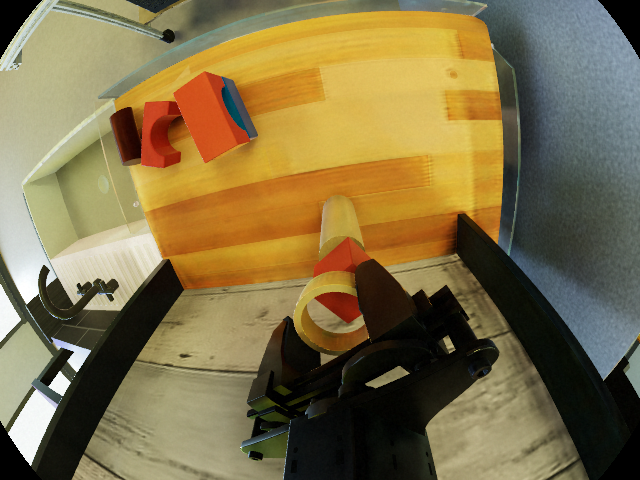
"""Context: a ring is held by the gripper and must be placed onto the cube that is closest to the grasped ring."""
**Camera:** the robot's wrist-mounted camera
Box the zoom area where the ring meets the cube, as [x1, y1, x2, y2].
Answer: [260, 220, 430, 390]
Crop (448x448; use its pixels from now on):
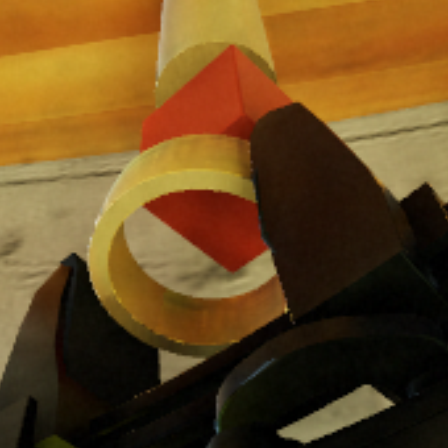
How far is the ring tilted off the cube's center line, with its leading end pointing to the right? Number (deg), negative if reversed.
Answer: 4.7
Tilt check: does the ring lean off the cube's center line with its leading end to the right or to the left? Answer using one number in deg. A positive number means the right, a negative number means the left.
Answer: 4.7
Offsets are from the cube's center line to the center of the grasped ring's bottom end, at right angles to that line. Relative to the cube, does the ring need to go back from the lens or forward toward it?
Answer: Forward toward the lens, 1.6 mm.
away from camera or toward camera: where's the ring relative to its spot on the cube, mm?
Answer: away from camera, 1.6 mm
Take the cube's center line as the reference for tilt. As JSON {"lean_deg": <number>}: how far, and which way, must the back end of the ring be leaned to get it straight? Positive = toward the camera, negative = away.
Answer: {"lean_deg": -9.9}
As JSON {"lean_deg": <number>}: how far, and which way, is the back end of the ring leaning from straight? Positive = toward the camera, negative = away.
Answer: {"lean_deg": 9.9}
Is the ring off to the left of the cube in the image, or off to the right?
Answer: It's off to the left.
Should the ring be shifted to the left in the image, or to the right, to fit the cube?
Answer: It should be shifted to the right.
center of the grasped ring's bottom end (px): (208, 229)
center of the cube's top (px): (238, 202)
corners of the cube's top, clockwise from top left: (132, 201), (243, 112), (340, 200), (232, 276)
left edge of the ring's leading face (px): (105, 230)
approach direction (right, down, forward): [0.04, -0.43, 0.90]
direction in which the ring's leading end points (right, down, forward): [0.14, -0.28, 0.95]
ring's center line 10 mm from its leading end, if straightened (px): (209, 265)
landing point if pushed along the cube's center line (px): (208, 210)
